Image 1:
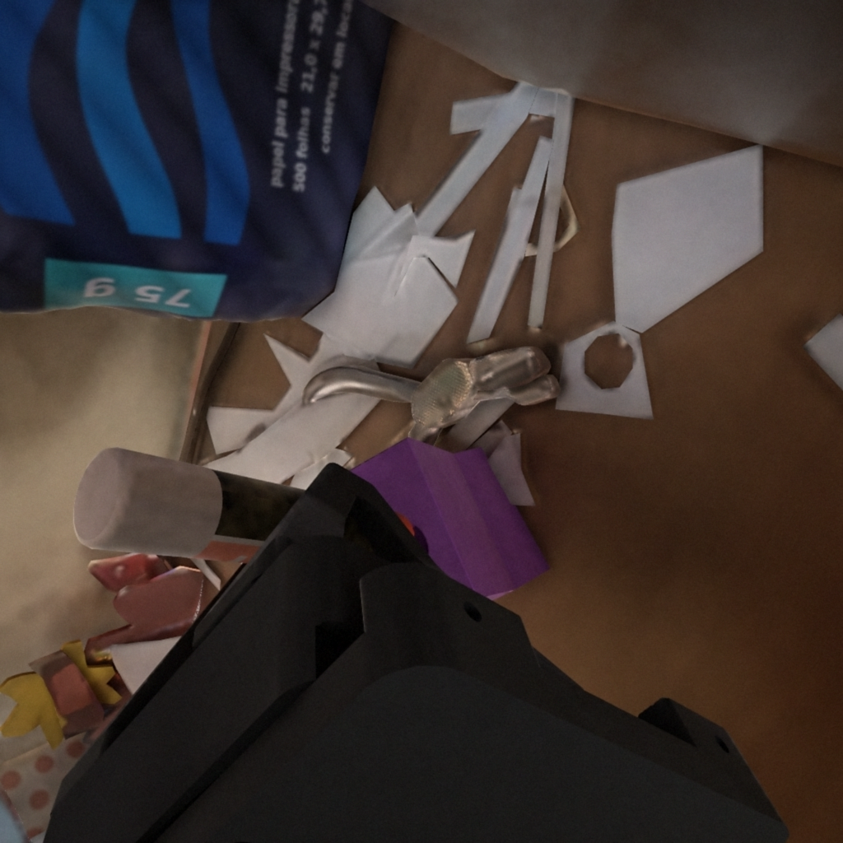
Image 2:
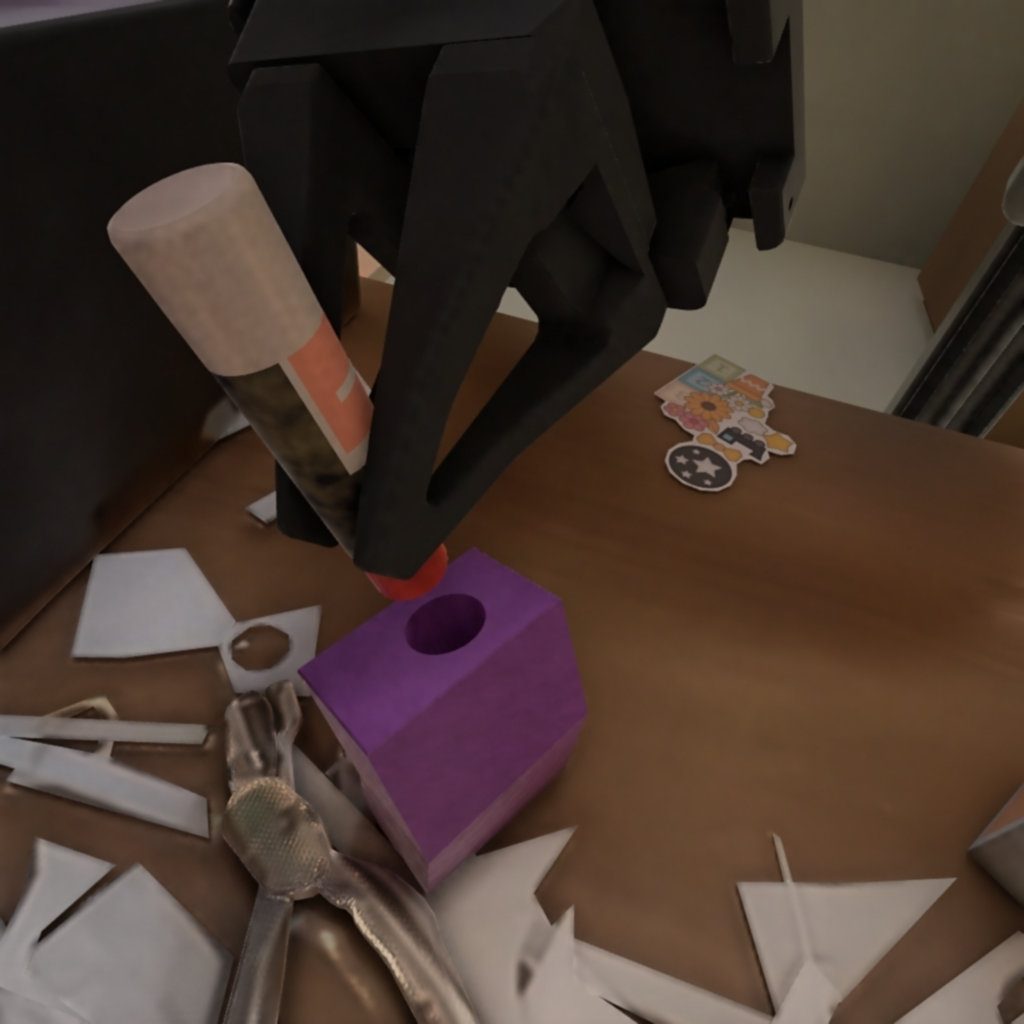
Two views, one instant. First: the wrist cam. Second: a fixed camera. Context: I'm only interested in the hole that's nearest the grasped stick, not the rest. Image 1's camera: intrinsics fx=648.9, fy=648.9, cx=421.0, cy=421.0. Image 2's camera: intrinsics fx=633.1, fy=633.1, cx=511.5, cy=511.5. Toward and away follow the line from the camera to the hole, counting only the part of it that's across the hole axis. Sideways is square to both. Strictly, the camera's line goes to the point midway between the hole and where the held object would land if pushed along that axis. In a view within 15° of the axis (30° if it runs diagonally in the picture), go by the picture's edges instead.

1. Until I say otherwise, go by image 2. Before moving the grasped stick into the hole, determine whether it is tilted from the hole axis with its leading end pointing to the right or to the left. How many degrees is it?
7 degrees right

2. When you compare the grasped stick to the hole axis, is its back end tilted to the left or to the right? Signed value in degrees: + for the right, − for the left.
-7

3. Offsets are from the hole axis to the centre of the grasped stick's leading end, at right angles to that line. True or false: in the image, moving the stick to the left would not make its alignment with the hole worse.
False

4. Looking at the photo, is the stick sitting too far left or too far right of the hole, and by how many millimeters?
Too far left, 2.4 mm

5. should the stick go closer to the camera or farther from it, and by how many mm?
closer to the camera, 4.6 mm

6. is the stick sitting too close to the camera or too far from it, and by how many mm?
too far from the camera, 4.6 mm

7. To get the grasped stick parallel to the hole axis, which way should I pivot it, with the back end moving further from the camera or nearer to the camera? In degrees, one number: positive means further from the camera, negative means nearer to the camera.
+14

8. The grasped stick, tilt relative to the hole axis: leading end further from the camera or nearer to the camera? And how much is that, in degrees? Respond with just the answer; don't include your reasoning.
14 degrees further
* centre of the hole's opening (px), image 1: (399, 552)
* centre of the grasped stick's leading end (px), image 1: (392, 542)
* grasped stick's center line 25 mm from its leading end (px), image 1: (326, 532)
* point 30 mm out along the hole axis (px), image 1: (349, 553)
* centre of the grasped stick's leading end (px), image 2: (412, 569)
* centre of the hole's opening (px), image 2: (445, 622)
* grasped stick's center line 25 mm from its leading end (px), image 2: (366, 496)
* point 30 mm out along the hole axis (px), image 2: (404, 516)
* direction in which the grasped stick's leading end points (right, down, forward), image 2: [0.23, 0.61, 0.76]
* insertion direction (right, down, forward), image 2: [0.21, 0.80, 0.56]
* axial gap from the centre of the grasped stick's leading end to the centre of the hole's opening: 13.9 mm
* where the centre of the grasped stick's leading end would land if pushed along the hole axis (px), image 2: (430, 614)
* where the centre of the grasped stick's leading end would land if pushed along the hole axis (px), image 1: (412, 542)

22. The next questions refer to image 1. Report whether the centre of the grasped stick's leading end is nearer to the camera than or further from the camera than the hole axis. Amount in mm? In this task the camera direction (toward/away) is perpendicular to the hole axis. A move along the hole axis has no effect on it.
4.4 mm nearer
